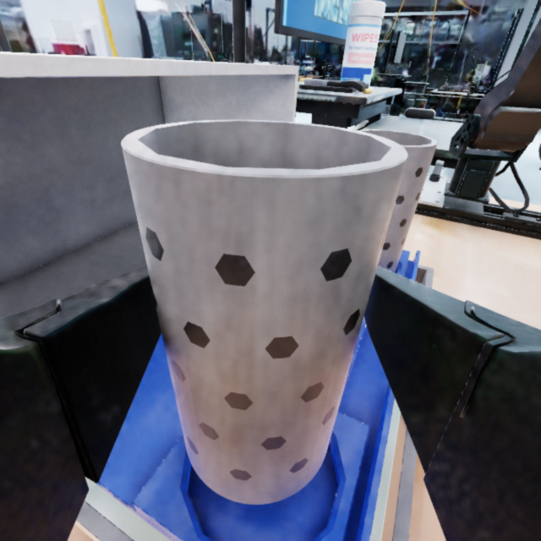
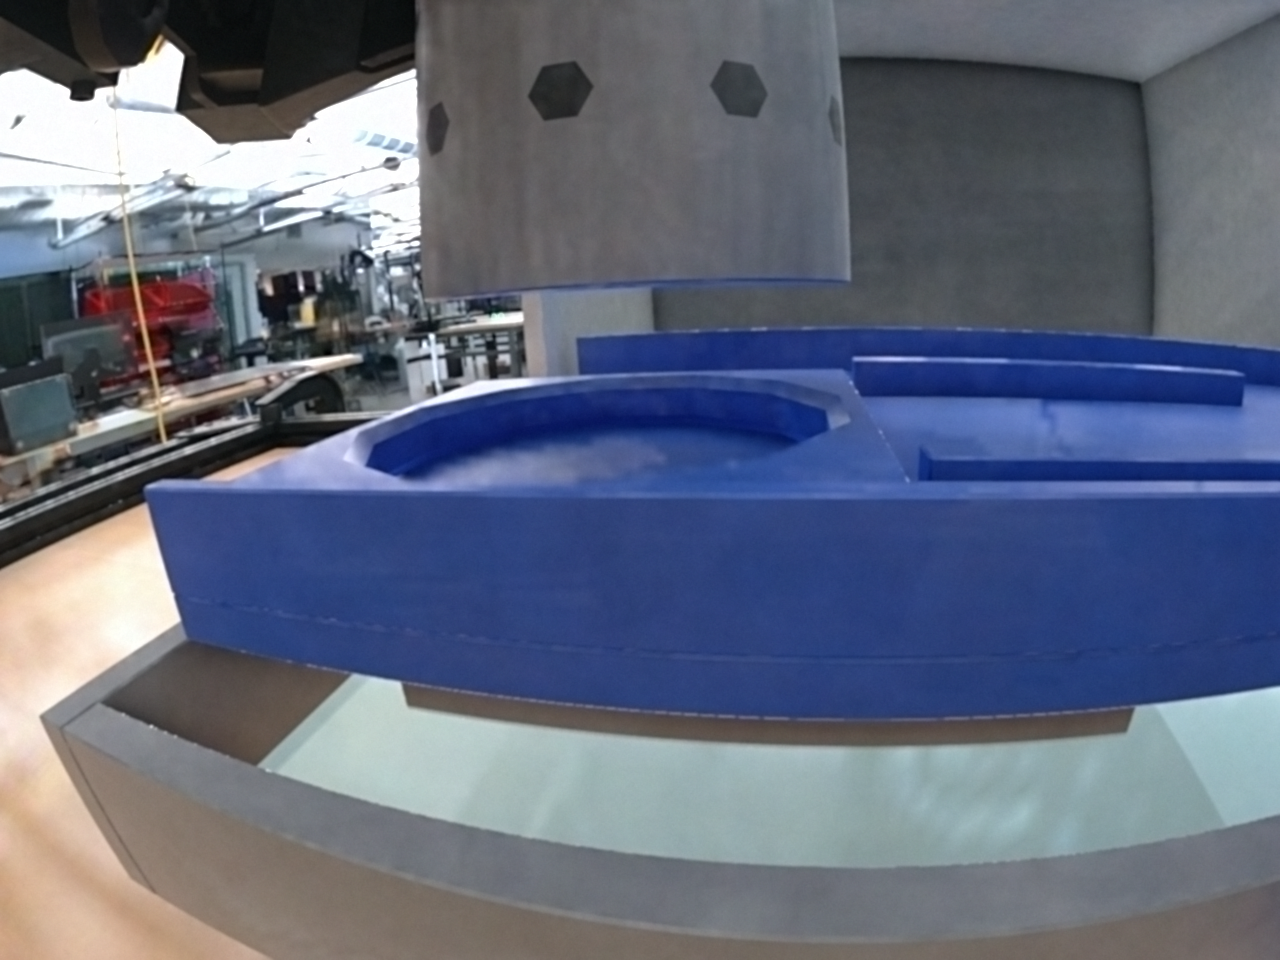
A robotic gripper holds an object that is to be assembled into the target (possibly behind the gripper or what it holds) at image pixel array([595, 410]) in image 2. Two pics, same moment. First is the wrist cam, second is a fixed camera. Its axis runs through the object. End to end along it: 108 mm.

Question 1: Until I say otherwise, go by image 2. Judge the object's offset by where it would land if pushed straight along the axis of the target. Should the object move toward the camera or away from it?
toward

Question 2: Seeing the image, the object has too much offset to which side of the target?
The right

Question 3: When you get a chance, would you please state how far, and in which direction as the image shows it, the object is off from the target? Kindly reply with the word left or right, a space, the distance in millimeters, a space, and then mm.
right 7 mm

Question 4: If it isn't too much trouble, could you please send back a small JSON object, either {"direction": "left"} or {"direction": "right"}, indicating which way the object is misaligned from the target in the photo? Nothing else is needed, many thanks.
{"direction": "right"}
